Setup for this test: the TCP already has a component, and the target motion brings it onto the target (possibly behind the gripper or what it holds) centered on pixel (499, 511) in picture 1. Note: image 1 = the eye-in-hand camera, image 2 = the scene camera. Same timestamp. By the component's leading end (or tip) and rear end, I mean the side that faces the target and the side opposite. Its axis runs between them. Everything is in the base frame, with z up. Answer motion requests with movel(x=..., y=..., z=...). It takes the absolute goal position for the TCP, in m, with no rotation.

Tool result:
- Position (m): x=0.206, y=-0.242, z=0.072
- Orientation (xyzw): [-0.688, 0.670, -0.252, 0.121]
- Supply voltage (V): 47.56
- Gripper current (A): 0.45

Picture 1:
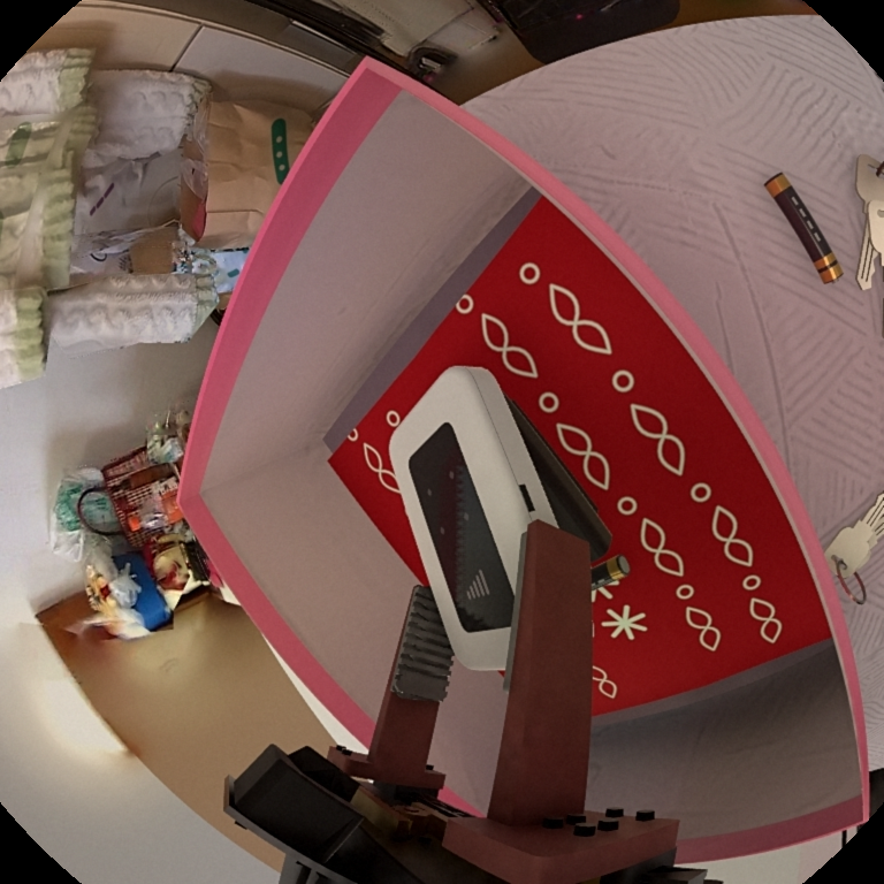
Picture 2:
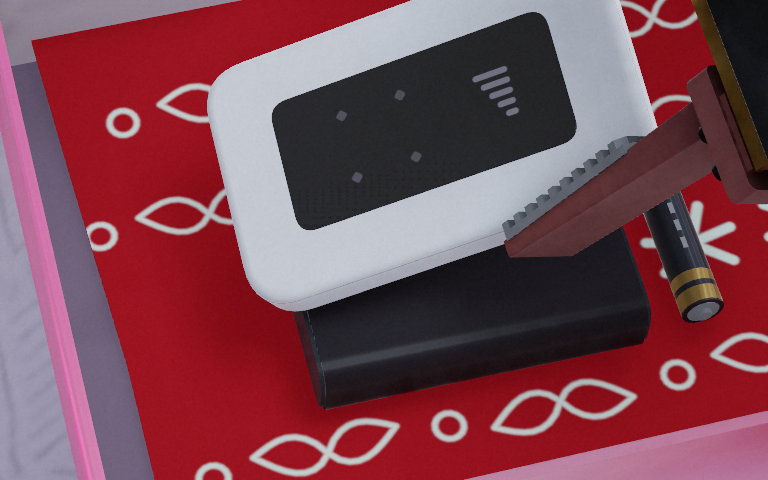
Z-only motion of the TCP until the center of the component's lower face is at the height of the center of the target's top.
movel(x=0.206, y=-0.242, z=0.046)

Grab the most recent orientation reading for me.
[-0.688, 0.670, -0.252, 0.121]

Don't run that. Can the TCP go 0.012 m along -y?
movel(x=0.206, y=-0.254, z=0.072)
